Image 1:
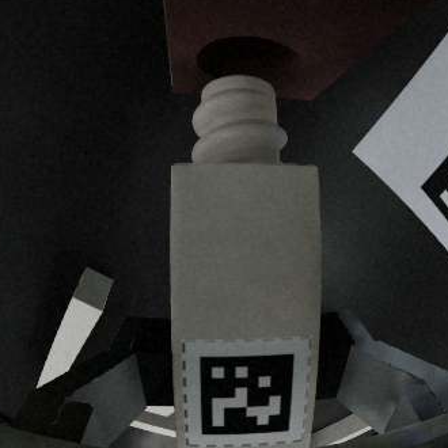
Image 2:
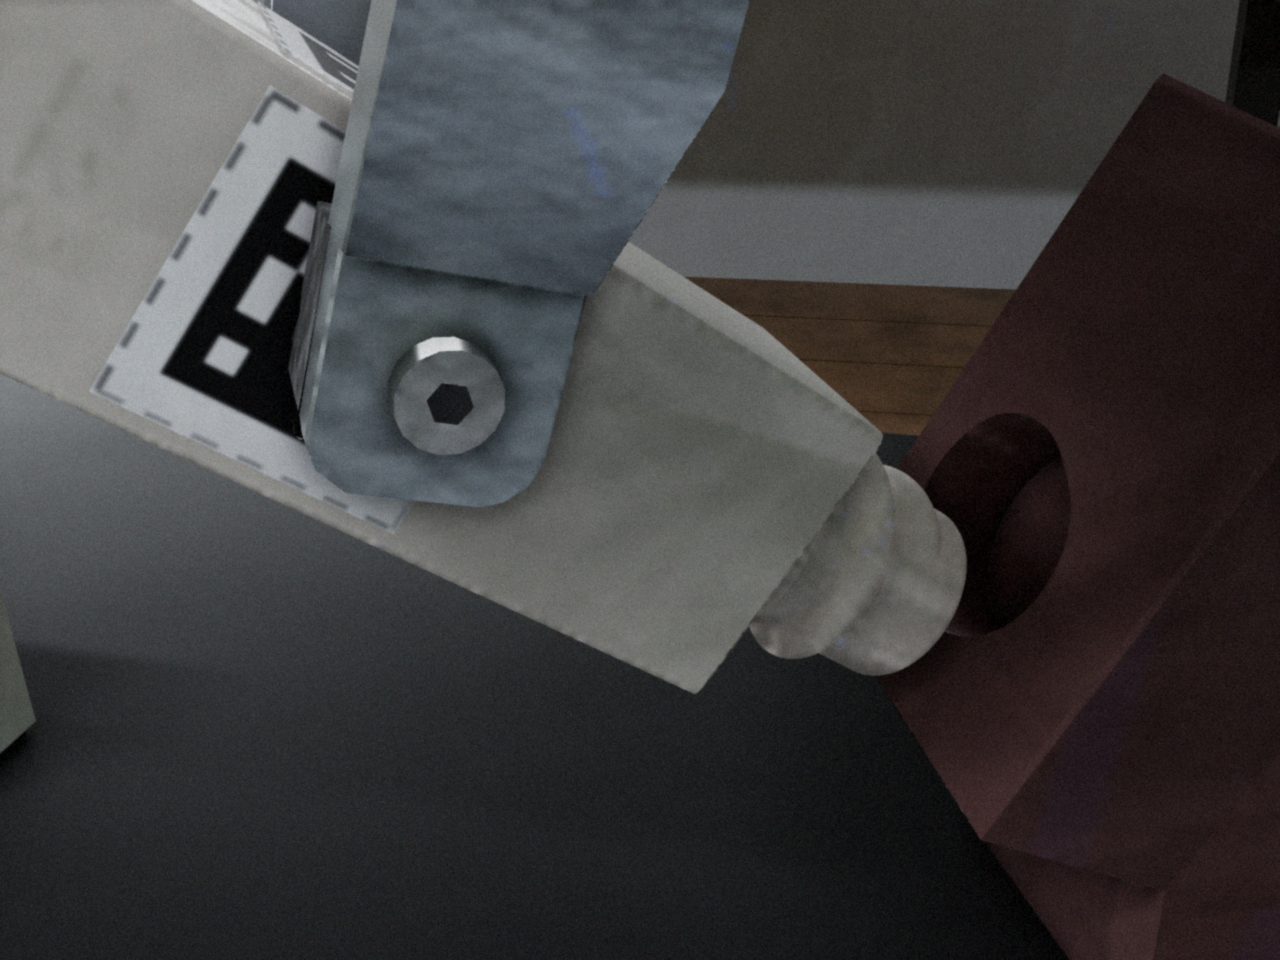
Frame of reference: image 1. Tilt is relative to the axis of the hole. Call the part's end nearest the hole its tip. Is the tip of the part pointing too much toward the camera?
No

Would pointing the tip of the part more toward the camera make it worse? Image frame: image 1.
No

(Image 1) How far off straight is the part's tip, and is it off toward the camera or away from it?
7.2°, away from the camera

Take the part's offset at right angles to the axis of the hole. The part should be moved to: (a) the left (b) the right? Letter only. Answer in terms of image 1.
b

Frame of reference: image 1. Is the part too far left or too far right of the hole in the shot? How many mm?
Left, 3.2 mm

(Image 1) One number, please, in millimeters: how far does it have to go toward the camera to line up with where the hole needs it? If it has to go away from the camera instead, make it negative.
+11.7 mm

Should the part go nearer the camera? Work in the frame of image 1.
Yes
